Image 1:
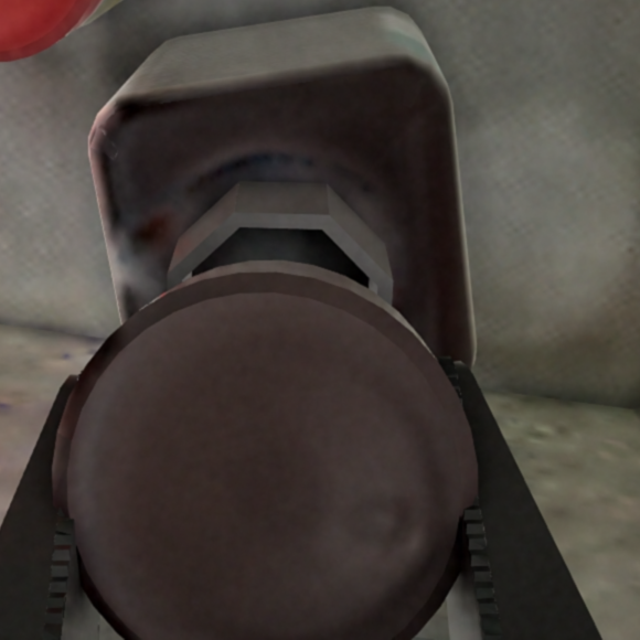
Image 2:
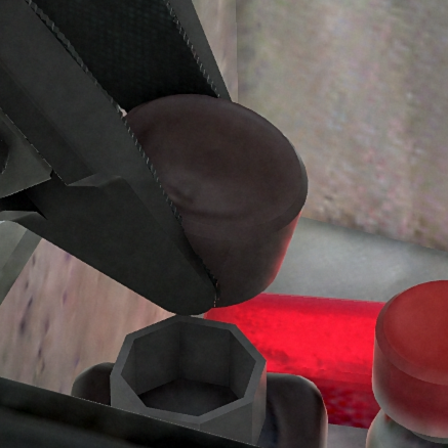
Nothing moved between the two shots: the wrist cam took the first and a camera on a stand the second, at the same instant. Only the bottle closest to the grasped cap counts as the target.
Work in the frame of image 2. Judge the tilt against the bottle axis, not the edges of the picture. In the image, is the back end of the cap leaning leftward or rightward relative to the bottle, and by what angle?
Rightward, 14°
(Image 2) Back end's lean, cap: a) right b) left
a
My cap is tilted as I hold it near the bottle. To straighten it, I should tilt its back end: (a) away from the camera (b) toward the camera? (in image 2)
a
